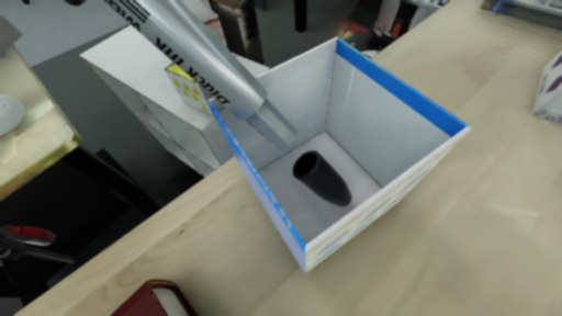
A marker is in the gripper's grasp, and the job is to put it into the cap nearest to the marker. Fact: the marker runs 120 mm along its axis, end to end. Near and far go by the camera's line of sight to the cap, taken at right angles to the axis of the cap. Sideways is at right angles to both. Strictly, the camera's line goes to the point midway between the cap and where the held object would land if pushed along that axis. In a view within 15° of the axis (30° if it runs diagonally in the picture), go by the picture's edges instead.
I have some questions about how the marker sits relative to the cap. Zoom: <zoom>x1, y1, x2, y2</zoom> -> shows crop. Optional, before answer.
<zoom>200, 30, 360, 190</zoom>
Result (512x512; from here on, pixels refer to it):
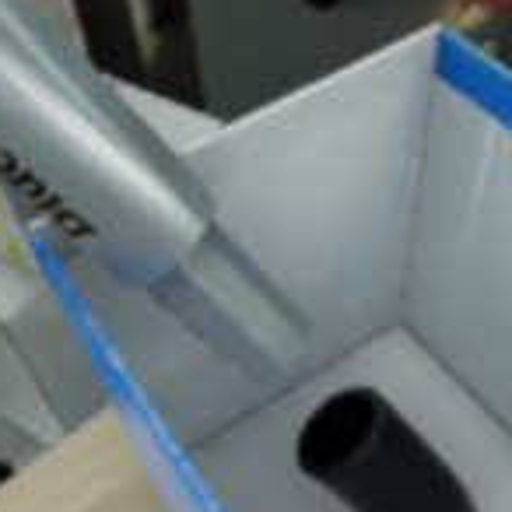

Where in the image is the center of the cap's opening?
(338,429)

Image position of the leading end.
(277,350)

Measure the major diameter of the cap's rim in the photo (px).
87

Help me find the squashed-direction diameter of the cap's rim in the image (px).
53

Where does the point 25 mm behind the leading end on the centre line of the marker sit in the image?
(183,260)

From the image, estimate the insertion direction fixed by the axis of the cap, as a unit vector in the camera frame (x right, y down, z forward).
[0.64, 0.56, 0.52]

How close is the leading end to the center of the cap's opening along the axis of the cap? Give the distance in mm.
22.7 mm

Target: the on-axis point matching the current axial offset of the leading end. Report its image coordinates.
(266,363)

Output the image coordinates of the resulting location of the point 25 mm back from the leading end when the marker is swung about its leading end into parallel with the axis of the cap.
(183,260)

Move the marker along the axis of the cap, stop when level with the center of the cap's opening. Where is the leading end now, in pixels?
(348,418)

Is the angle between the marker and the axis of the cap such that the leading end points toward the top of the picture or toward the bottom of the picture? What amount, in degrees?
0.0 degrees

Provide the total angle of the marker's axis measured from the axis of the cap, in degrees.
0.2
